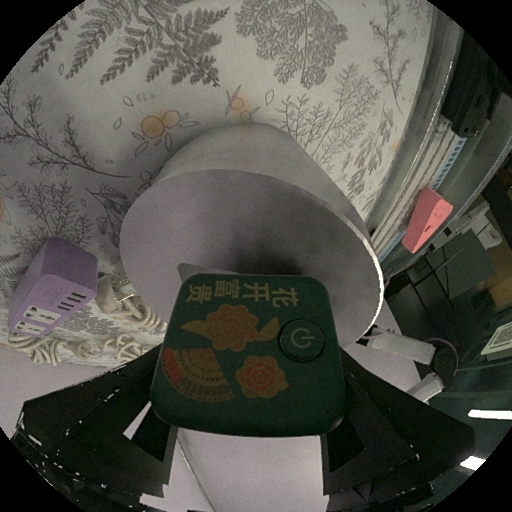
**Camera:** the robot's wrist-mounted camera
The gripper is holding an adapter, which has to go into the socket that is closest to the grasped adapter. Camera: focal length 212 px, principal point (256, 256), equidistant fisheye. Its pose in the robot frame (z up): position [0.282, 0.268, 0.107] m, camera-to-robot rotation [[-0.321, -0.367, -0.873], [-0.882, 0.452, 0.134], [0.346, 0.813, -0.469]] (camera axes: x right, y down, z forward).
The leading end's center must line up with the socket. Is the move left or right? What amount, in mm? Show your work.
Leading end at (254, 309), socket at (236, 309)
Gap along the axis ≈ 4.8 mm
Pushed straight in, it lands at (256, 301)
Its miss has a component of 17.1 px right
Scale that way ≈ 1.93 px/mm
Offset = 17.1 / 1.93 = 8.9 mm
Answer: Left, 8.9 mm

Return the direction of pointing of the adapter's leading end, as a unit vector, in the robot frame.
[-0.40, -0.25, -0.88]

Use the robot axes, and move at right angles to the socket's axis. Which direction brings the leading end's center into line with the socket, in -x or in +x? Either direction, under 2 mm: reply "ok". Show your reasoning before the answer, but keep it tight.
Move right ≈ -8.9 mm, along [-0.39, -0.72, 0.58]
Move away from the camera ≈ 12.7 mm, along [-0.79, 0.59, 0.19]
x: -8.9 × -0.39 + 12.7 × -0.79 = -6.6 mm
Answer: -x

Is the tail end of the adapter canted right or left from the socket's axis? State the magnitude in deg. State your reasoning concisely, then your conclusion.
Leading end at (254, 309)
50 mm back along its center line: (248, 416)
If it were straight, that would be at (225, 412)
The difference has a component of 23.2 px right
At about 2.67 px/mm, that's 23.2 / 2.67 = 8.7 mm
Its tail end leans asin(8.7 / 50) = 10° that way, so its leading end points left
Answer: Right, 10°

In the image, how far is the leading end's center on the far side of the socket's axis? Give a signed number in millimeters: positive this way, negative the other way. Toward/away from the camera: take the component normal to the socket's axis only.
-12.7

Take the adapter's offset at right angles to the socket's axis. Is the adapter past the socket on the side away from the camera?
No

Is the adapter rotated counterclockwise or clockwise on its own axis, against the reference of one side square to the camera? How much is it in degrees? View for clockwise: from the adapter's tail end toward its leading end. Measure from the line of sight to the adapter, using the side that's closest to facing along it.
Counterclockwise, 2°

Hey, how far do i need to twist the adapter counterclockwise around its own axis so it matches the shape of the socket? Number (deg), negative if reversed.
-1

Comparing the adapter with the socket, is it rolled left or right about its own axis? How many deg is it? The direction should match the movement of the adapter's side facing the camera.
Left, 1°

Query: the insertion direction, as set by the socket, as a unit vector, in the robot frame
[-0.48, -0.38, -0.79]
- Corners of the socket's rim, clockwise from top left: (175, 261), (300, 282), (284, 343), (197, 324)
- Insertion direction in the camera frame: [0.21, -0.64, 0.74]
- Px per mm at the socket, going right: 1.8
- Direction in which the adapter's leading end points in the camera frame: [0.04, -0.68, 0.73]
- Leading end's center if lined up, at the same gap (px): (234, 317)
